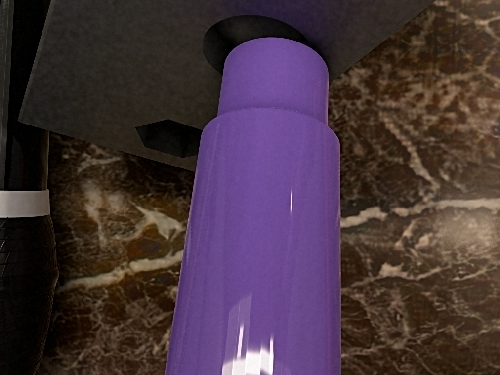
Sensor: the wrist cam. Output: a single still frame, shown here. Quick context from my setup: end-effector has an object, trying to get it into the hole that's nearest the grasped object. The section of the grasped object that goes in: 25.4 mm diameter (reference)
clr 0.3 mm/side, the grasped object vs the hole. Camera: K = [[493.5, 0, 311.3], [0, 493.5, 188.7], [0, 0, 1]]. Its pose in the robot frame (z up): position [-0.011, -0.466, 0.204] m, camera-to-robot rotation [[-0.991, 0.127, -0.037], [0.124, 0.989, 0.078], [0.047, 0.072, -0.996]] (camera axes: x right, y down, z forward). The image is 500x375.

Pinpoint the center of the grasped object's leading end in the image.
(276, 69)
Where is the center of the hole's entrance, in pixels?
(257, 54)
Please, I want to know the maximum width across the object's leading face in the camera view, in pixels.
104
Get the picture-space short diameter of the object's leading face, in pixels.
64
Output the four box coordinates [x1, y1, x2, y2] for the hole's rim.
[202, 15, 312, 85]
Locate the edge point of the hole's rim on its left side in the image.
(202, 47)
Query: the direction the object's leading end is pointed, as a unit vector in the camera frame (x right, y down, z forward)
[0.03, -0.92, 0.40]
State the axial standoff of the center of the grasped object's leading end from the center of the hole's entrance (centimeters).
0.1
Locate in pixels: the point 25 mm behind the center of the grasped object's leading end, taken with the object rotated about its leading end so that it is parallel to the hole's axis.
(269, 161)
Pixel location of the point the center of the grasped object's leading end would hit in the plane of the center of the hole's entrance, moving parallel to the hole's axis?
(277, 64)
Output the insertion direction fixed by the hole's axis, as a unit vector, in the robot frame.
[-0.16, -0.88, -0.45]
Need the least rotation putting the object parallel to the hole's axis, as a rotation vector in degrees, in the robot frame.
[0, 0, 0]
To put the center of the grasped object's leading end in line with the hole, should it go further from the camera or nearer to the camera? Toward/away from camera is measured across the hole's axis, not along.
Nearer
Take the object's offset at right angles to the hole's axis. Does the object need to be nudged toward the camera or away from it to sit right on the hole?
Toward it
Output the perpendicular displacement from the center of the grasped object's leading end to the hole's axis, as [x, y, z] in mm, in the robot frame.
[4.3, -2.5, 3.2]
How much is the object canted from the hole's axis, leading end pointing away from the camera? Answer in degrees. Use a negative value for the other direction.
0
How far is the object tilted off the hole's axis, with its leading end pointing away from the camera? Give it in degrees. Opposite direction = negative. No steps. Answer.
0
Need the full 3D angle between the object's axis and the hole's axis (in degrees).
0
